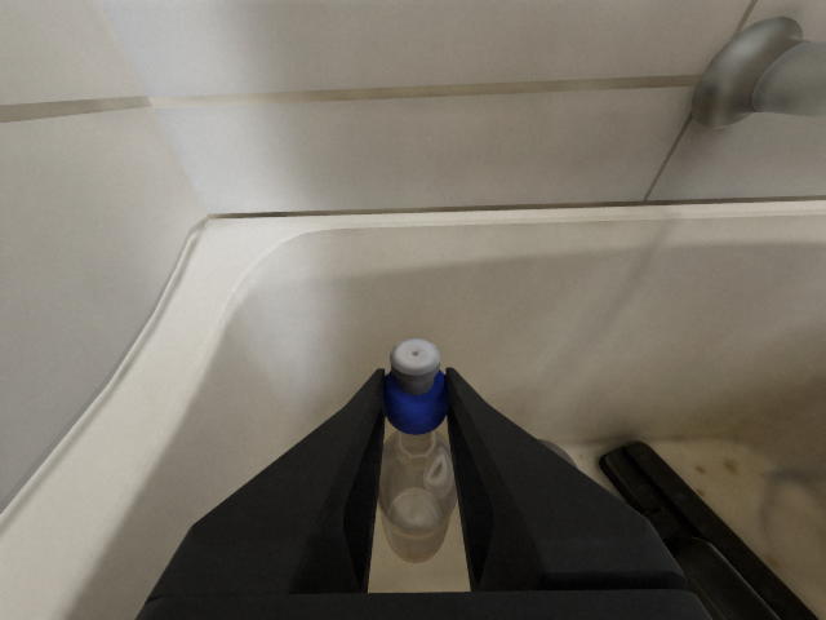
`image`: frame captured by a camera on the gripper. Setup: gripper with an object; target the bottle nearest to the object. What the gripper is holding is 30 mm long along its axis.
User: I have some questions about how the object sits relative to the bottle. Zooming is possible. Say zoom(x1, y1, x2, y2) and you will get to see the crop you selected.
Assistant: zoom(310, 330, 500, 520)
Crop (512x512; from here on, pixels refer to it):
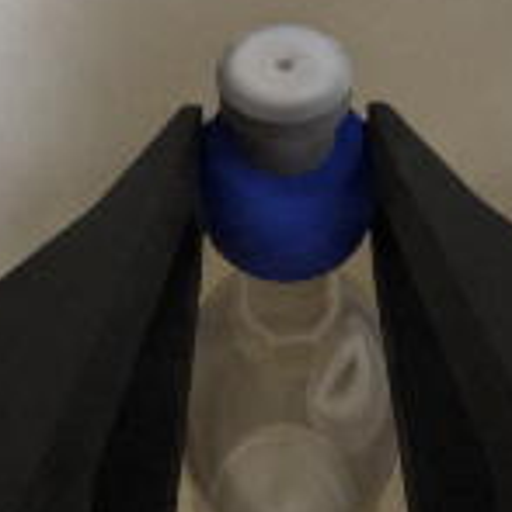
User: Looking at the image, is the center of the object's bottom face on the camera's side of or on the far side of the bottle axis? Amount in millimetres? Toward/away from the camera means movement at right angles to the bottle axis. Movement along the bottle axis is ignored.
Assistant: 5.0 mm to the camera's side
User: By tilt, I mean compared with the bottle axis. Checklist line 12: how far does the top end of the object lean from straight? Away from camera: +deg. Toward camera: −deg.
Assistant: 6°
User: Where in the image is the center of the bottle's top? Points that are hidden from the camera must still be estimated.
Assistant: [289, 291]
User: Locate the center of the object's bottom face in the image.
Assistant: [286, 203]
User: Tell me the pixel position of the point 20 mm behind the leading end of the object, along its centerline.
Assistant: [285, 116]
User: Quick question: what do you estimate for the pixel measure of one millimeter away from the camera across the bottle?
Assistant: 5.0
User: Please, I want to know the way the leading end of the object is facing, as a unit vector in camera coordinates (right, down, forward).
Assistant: [0.02, 0.82, 0.57]
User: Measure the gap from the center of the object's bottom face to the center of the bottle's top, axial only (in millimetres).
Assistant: 42.3
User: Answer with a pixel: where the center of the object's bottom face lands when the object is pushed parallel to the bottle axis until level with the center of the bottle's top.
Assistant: [285, 316]
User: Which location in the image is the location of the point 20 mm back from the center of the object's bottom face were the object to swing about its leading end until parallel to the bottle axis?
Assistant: [287, 128]
